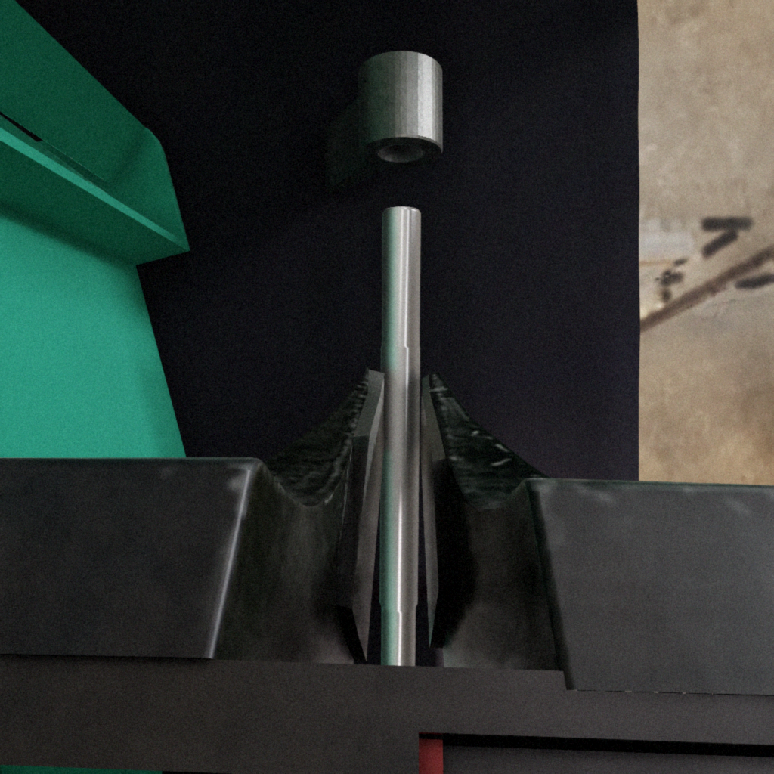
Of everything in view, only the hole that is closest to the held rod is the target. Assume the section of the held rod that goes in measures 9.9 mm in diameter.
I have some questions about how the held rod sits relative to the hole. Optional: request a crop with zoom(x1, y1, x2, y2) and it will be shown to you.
zoom(230, 50, 500, 320)
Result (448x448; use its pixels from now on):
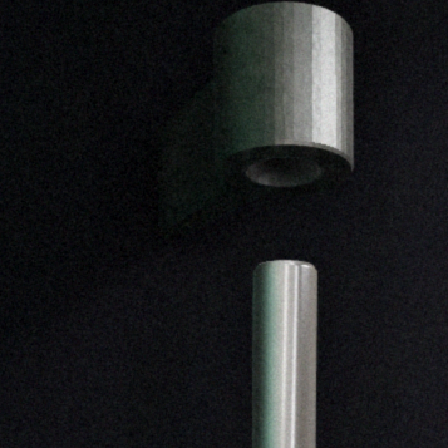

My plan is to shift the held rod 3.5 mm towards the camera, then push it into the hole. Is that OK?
No. That move goes the wrong way. Swing the held rod's tail end 4° towards the camera, pivoting on its leading end. Shift the held rod 3.5 mm away from the camera. Then slide it straight in.
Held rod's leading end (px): (285,265)
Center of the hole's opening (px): (283,172)
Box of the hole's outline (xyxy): [246, 158, 320, 186]
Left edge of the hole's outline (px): (246,173)
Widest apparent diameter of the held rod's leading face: 64 px
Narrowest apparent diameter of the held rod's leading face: 14 px
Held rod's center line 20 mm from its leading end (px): (284,396)
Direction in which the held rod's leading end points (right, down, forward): [0.01, -1.00, -0.09]
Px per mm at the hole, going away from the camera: 2.4
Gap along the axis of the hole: 15.6 mm
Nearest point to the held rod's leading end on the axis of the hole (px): (284,272)
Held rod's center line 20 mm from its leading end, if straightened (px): (285,395)
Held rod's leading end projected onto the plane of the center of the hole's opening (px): (285,163)
